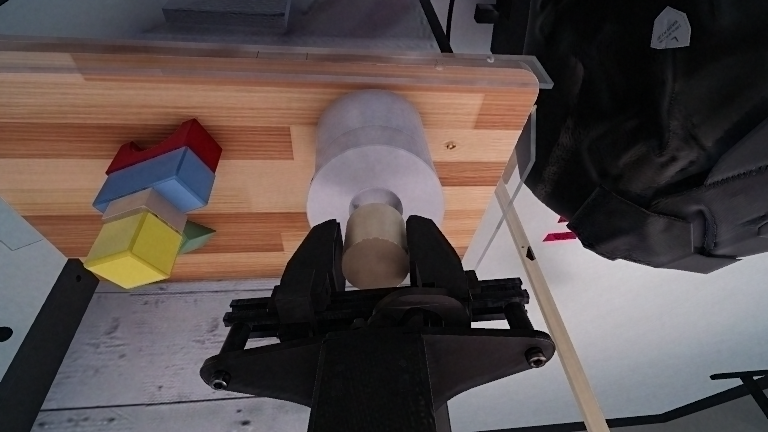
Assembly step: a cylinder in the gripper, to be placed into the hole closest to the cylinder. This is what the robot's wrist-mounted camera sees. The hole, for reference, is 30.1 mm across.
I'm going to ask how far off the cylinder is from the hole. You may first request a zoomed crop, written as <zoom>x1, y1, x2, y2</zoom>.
<zoom>270, 100, 460, 290</zoom>
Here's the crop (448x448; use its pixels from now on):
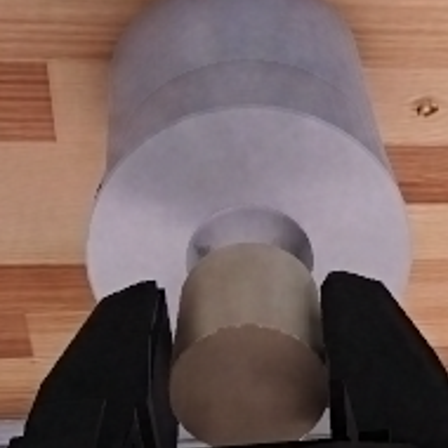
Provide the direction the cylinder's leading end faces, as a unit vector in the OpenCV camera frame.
[-0.02, -0.49, 0.87]
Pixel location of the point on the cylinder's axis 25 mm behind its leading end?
(249, 377)
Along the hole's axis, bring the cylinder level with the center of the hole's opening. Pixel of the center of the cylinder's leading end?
(248, 232)
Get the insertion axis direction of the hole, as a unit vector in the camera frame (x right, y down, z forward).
[-0.03, -0.50, 0.87]
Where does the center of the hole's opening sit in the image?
(249, 262)
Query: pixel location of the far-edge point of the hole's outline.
(250, 316)
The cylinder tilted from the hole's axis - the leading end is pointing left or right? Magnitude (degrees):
right, 1 deg
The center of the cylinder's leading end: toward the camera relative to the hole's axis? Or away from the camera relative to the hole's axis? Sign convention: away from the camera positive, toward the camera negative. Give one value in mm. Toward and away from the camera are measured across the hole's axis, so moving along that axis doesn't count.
-8
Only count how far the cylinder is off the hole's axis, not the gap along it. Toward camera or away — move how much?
8 mm away from the camera.
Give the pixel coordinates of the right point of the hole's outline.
(313, 261)
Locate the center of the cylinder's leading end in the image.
(249, 302)
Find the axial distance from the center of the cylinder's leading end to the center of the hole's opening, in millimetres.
31 mm
